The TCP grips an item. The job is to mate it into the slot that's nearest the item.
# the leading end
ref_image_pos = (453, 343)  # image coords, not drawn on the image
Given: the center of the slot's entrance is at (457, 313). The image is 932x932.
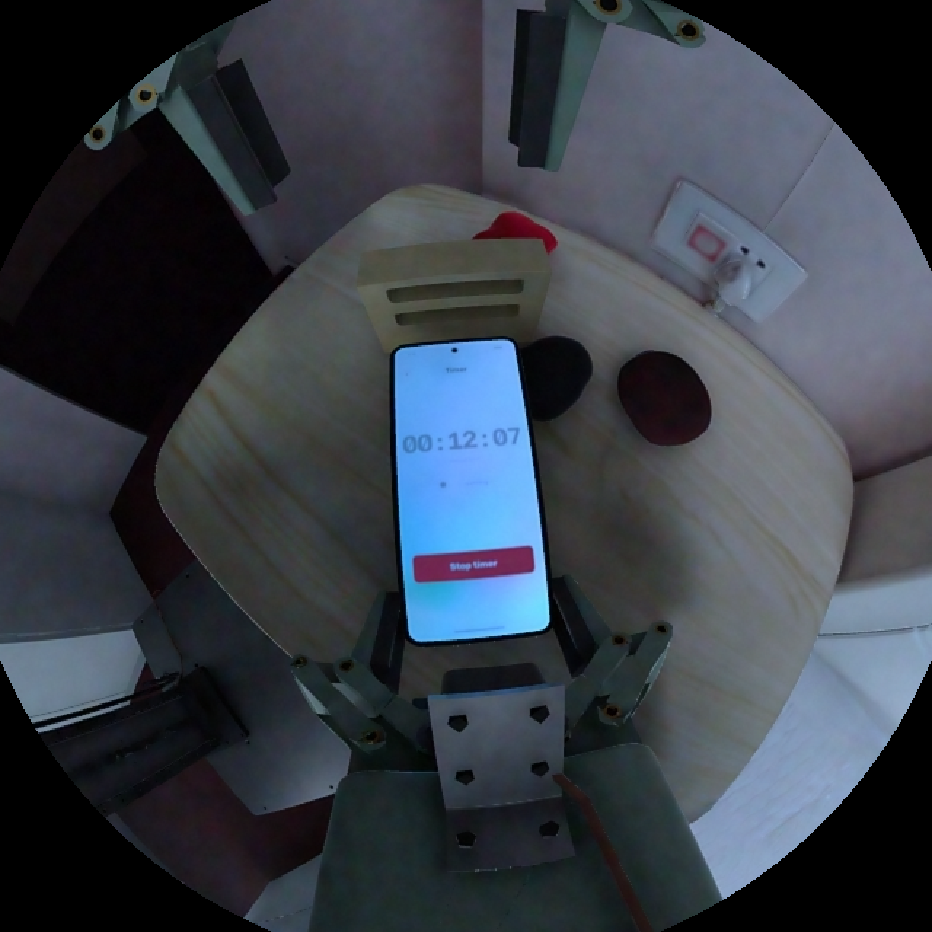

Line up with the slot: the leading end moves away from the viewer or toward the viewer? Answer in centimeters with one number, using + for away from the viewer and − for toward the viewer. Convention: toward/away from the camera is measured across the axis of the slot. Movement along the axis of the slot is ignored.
-0.01

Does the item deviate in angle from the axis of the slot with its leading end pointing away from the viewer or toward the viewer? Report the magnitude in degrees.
away, 1°

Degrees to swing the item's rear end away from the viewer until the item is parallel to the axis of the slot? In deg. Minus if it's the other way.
1

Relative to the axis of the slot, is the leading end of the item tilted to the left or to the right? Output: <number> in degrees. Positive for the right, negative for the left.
-1

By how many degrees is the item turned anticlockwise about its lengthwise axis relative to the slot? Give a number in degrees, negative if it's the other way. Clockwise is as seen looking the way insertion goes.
-1

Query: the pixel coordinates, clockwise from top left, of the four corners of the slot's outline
(393, 314), (520, 304), (518, 316), (397, 326)

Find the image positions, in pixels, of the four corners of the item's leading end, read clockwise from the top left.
(395, 343), (511, 334), (509, 344), (398, 353)

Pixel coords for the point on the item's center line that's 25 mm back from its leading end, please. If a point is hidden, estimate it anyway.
(457, 379)

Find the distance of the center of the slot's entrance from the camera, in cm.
22.0 cm

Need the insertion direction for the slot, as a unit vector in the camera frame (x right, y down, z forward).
[-0.08, -0.97, 0.22]

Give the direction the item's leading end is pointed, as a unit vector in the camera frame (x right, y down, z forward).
[-0.09, -0.97, 0.24]

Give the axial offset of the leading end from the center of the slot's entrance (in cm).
2.15 cm

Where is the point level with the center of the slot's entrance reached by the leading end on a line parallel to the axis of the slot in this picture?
(451, 314)

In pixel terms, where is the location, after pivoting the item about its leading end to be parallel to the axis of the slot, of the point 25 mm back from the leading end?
(456, 380)

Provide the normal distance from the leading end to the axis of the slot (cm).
0.36 cm
